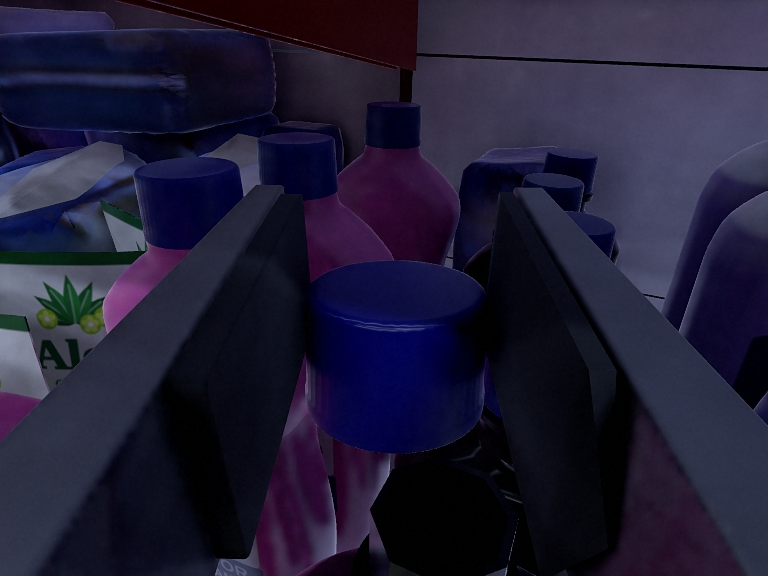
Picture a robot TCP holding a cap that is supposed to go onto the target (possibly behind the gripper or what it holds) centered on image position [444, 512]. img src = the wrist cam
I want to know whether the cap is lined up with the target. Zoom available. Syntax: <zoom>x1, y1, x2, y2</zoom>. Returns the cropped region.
<zoom>150, 126, 600, 576</zoom>
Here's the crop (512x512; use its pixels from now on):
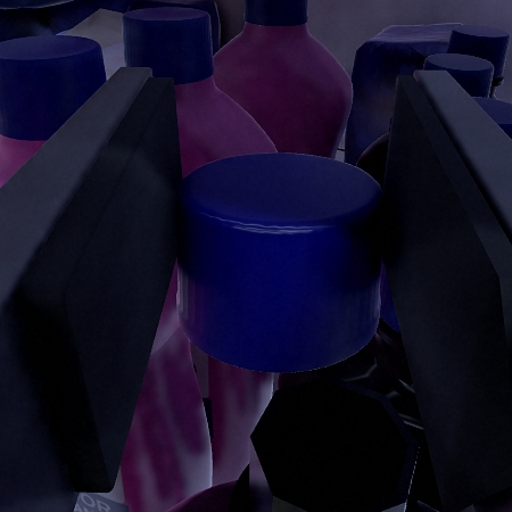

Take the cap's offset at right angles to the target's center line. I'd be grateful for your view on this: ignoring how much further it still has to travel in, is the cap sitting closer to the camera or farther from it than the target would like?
farther

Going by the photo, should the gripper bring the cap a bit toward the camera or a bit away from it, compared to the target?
A bit toward the camera, 10.0 mm.

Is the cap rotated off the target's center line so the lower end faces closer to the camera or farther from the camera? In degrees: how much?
Closer, 6°

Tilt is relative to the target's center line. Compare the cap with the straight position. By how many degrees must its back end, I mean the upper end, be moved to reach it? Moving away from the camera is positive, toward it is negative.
-6°
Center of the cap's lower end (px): [278, 306]
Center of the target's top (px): [334, 439]
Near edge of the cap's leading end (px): [266, 373]
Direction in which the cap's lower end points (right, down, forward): [-0.01, 0.93, 0.37]
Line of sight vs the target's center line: 38°
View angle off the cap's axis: 56°
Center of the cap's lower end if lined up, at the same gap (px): [343, 365]
